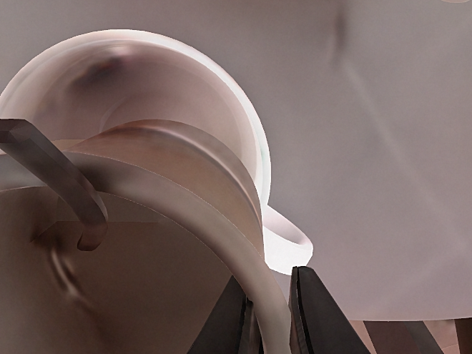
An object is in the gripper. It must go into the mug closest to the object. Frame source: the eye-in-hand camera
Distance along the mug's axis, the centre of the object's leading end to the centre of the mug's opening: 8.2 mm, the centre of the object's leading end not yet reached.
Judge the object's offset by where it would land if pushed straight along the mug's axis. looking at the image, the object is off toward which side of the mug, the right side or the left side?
the right side

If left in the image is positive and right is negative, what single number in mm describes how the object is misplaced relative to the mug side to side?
-12 mm

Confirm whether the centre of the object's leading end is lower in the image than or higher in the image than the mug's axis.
Lower

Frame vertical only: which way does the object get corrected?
Toward the top

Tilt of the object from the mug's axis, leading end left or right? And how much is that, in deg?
Right, 1°

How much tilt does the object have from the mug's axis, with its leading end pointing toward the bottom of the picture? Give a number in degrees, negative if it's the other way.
-1

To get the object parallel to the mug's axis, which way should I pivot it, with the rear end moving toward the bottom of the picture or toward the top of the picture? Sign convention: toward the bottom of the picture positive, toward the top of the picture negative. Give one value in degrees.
-1

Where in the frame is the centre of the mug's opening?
(128, 175)

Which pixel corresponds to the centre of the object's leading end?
(159, 220)

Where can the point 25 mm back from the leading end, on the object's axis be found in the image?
(142, 249)

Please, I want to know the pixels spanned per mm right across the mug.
2.8

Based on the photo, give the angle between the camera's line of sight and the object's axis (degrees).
23°

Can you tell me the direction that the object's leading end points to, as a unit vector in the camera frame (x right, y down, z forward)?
[-0.03, -0.20, 0.98]

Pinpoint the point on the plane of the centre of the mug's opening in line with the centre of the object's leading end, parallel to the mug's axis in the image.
(163, 212)
